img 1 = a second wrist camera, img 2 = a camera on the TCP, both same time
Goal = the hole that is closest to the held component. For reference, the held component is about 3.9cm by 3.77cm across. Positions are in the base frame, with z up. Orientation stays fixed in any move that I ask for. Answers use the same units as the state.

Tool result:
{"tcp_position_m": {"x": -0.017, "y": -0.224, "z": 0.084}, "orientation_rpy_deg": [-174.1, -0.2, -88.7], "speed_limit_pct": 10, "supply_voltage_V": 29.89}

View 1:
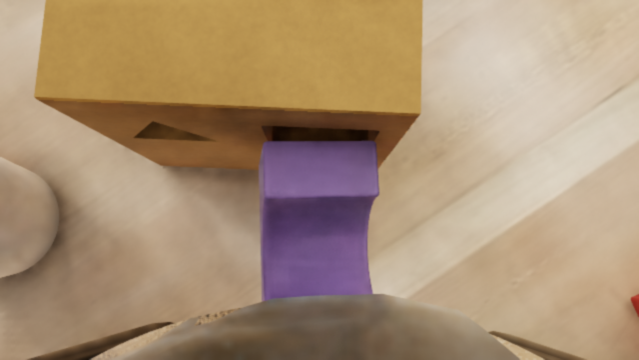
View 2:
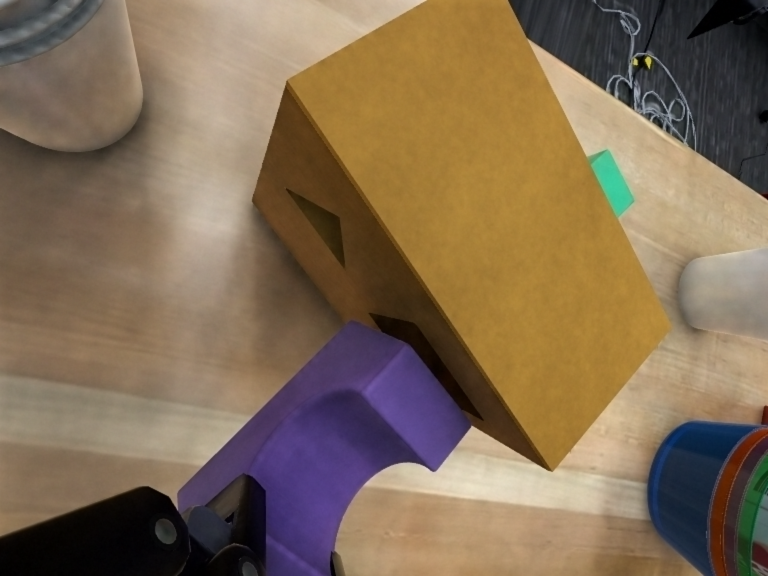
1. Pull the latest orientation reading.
[-174.1, -0.2, -88.7]
